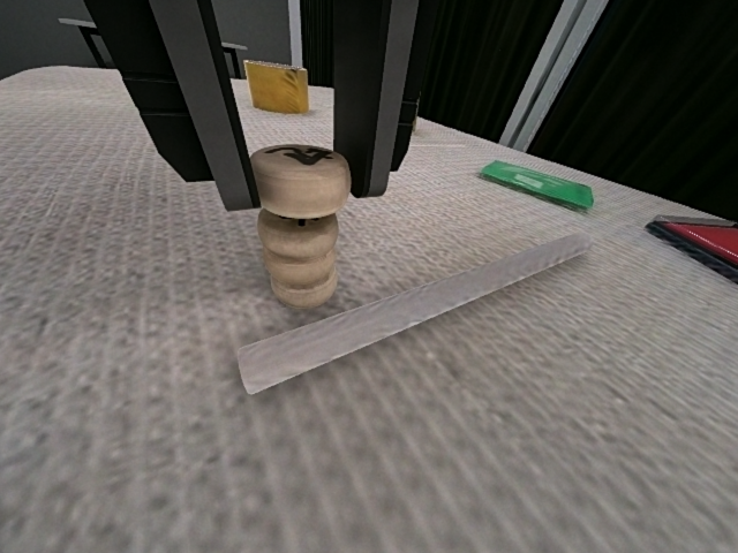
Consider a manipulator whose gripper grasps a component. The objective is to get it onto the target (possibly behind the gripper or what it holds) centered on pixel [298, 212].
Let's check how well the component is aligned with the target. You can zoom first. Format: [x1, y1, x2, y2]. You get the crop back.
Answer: [190, 120, 370, 300]
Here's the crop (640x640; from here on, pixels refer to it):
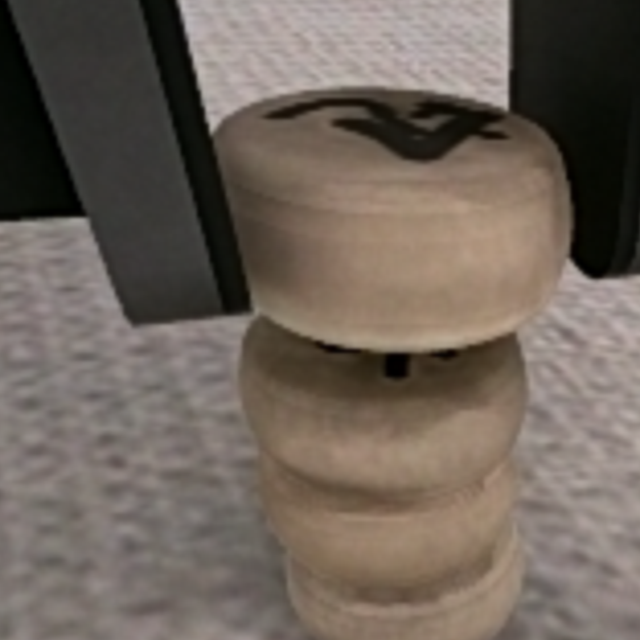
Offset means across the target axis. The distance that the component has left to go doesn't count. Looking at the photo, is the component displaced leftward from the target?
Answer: No
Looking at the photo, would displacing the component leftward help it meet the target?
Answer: Yes
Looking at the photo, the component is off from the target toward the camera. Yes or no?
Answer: Yes
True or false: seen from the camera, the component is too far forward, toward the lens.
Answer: True
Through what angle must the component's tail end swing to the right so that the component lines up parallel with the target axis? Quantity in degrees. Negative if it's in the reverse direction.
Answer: 1
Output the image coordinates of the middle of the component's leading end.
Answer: [406, 284]
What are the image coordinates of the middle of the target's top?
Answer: [384, 328]
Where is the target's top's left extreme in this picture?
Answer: [238, 331]
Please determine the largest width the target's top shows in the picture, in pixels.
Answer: 278
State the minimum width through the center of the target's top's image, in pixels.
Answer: 133
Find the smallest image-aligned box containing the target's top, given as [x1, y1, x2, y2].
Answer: [239, 269, 517, 402]
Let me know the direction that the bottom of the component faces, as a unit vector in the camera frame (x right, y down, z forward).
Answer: [-0.10, 0.72, 0.68]
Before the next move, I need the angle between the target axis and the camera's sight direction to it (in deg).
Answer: 61
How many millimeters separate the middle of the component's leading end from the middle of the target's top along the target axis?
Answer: 6.6 mm
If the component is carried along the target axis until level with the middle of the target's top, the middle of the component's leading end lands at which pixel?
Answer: [412, 359]
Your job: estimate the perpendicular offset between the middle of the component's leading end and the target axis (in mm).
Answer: 5.6
